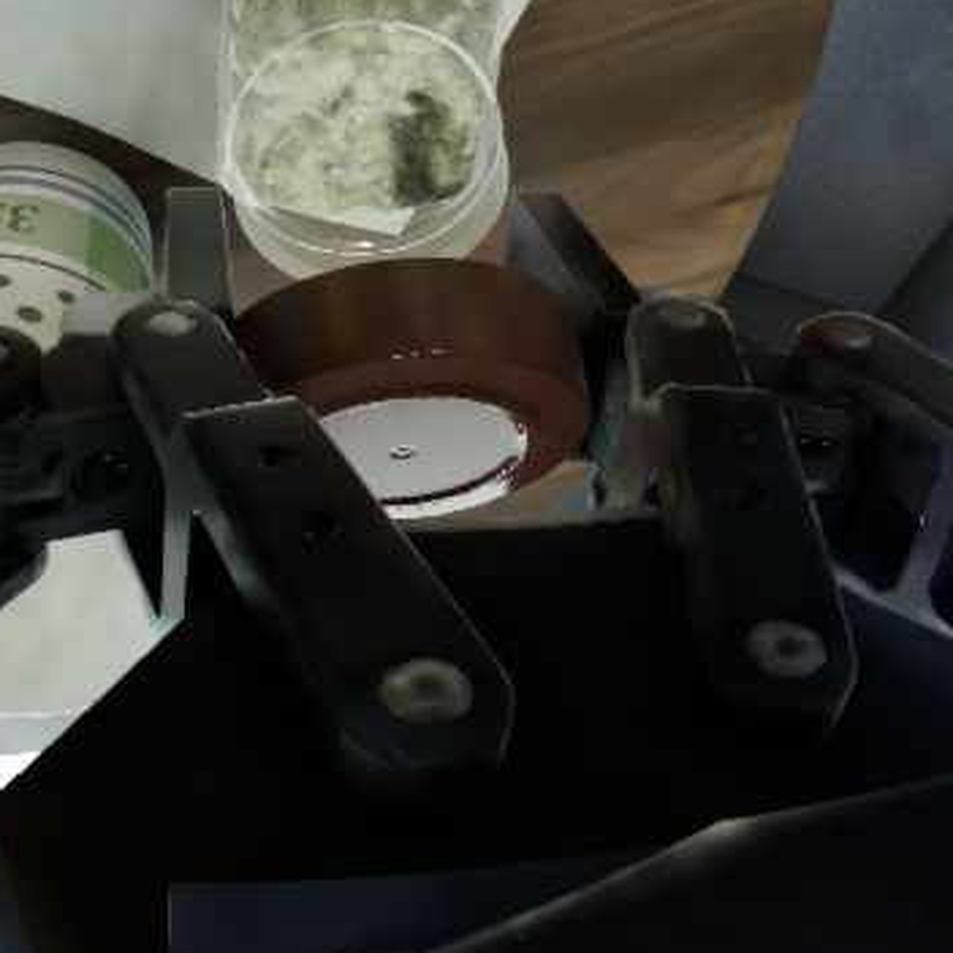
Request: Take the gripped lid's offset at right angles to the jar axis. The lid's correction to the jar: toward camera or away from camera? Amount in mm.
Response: Toward camera, 6.9 mm.

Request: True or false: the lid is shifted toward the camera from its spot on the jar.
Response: False

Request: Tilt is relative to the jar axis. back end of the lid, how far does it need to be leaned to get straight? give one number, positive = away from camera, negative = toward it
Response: -15.4°
